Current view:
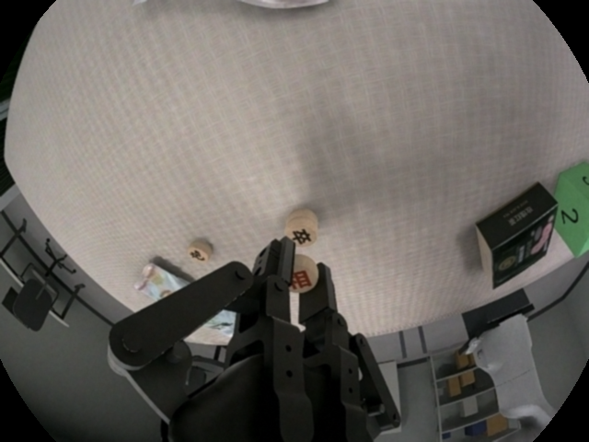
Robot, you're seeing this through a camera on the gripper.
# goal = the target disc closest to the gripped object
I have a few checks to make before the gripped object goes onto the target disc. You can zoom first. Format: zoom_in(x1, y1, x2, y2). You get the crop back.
zoom_in(230, 190, 340, 300)
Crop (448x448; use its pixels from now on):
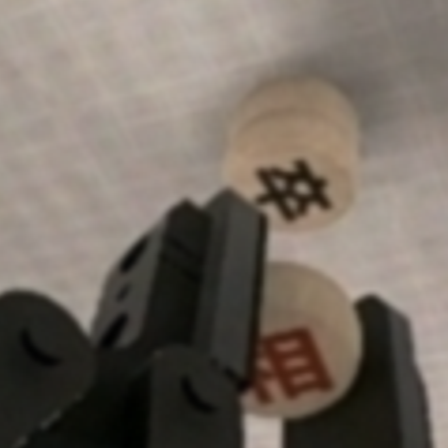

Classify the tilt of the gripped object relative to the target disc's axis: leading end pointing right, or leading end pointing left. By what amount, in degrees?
Left, 1°

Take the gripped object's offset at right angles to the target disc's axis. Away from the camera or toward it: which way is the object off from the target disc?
toward

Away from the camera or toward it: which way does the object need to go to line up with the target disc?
away

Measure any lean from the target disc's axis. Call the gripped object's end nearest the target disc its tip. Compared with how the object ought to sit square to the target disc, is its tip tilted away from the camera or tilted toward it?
Away from the camera

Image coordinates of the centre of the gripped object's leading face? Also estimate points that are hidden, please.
[277, 317]

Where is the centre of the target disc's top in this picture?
[290, 192]

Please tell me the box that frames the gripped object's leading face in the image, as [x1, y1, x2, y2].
[199, 256, 356, 372]

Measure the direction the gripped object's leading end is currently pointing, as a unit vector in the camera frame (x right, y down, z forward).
[0.05, -0.49, 0.87]

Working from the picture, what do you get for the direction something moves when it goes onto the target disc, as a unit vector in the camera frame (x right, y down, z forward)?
[0.08, -0.64, 0.76]

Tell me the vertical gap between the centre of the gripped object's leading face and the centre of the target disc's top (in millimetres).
31.6 mm

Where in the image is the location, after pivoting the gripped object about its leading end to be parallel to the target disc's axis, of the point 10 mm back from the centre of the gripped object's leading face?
[272, 372]
